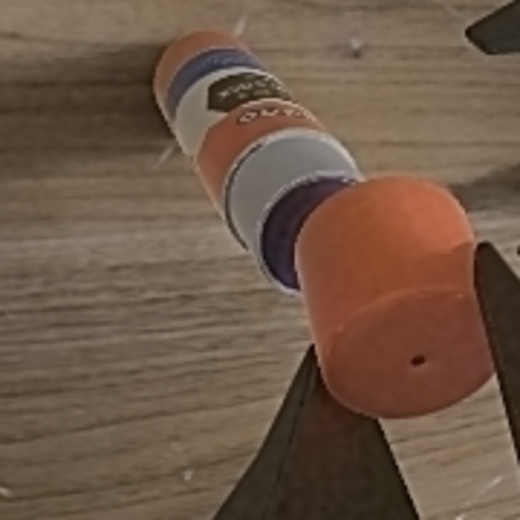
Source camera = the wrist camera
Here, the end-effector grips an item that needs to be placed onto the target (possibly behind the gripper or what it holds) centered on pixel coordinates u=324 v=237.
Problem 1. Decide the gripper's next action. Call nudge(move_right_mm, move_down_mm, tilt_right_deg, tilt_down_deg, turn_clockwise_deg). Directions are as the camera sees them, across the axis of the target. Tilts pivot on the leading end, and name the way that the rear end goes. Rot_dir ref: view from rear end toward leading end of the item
nudge(-2.0, 8.4, 8, -16, 0)
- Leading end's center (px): (382, 246)
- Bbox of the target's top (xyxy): [255, 172, 390, 299]
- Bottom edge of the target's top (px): (325, 299)
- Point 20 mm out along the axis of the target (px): (363, 287)
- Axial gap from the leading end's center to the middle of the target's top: 23.2 mm
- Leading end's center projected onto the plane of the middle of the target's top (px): (334, 191)
